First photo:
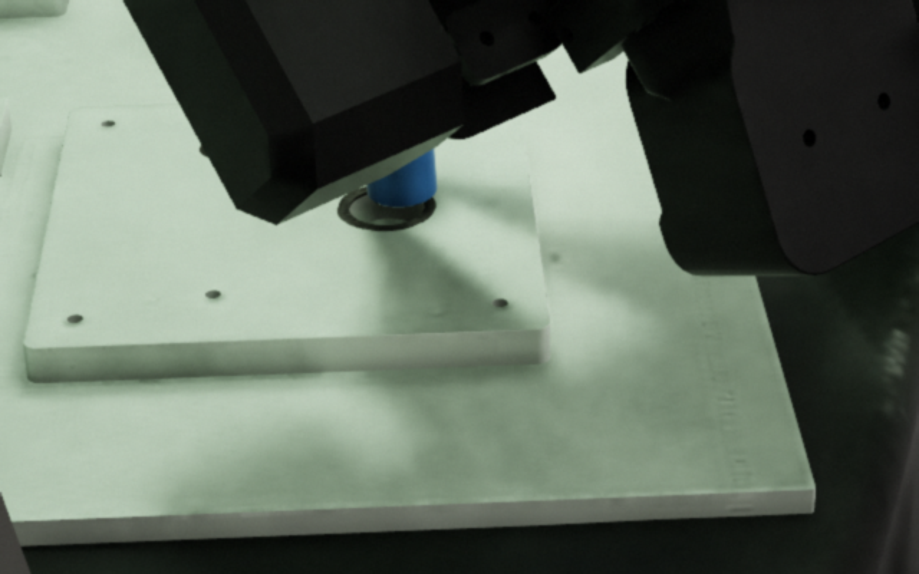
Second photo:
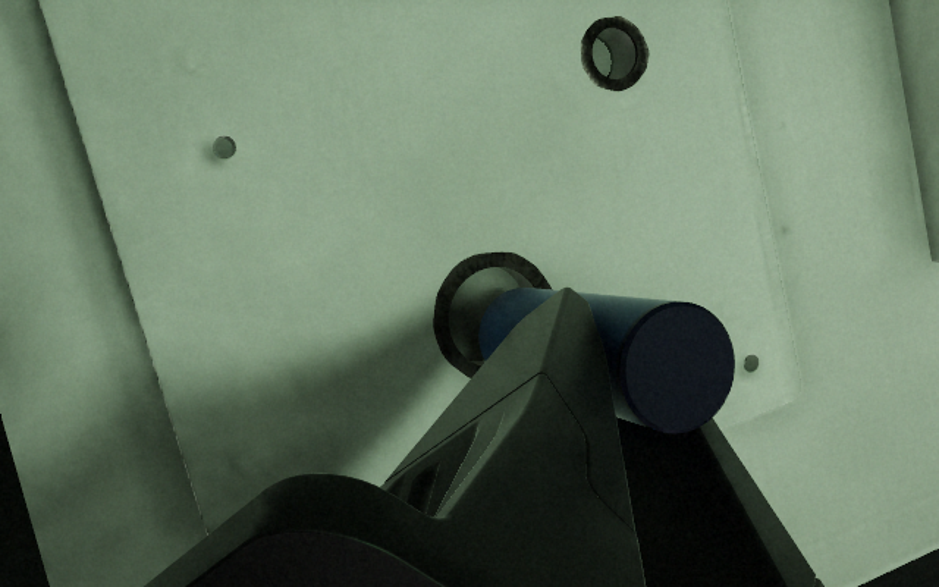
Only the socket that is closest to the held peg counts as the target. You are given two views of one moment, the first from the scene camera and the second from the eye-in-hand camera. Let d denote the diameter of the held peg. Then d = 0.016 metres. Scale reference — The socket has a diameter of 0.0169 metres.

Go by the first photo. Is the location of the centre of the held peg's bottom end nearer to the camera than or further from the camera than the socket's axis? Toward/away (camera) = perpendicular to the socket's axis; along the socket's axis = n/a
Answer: Further
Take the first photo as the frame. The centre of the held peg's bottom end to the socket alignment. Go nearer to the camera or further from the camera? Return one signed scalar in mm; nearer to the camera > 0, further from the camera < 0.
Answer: 3
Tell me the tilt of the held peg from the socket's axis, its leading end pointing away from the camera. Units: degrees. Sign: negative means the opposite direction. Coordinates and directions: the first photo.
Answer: -1
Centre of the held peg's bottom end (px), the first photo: (402, 191)
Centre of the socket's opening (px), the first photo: (386, 206)
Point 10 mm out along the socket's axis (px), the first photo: (385, 167)
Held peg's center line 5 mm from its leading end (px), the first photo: (400, 172)
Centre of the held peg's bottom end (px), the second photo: (522, 334)
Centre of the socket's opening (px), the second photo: (496, 317)
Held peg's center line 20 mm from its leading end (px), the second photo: (574, 345)
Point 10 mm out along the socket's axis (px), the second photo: (519, 324)
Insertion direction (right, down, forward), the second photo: [-0.33, -0.09, 0.94]
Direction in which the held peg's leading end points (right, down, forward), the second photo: [-0.33, -0.04, 0.94]
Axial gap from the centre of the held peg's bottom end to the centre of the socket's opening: 2 mm
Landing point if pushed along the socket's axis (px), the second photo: (517, 333)
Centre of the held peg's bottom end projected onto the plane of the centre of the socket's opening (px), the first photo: (402, 199)
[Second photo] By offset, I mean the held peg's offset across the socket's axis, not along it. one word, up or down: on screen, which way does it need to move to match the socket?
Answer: up
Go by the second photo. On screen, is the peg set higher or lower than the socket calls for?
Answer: lower
